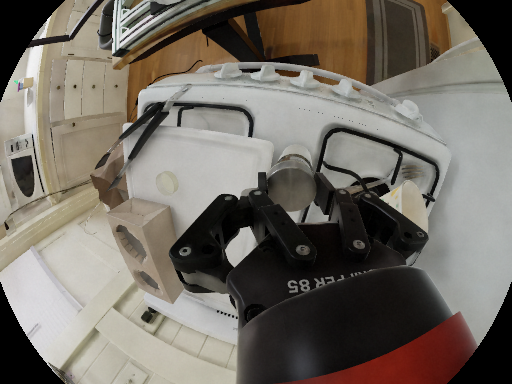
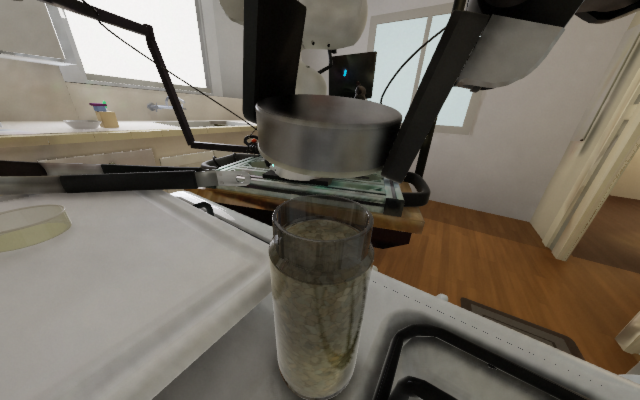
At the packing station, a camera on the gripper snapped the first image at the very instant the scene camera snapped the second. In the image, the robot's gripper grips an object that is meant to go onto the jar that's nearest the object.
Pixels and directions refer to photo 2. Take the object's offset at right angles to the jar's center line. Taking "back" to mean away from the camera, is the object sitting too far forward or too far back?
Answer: too far back
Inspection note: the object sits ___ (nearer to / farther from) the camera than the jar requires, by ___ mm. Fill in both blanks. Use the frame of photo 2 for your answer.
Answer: Farther from, 2.4 mm
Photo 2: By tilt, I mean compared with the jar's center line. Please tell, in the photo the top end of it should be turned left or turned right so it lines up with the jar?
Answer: left
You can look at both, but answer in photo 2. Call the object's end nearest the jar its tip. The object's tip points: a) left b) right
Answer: a
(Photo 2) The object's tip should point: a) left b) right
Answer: b
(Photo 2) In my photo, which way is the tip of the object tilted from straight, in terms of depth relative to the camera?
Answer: Away from the camera
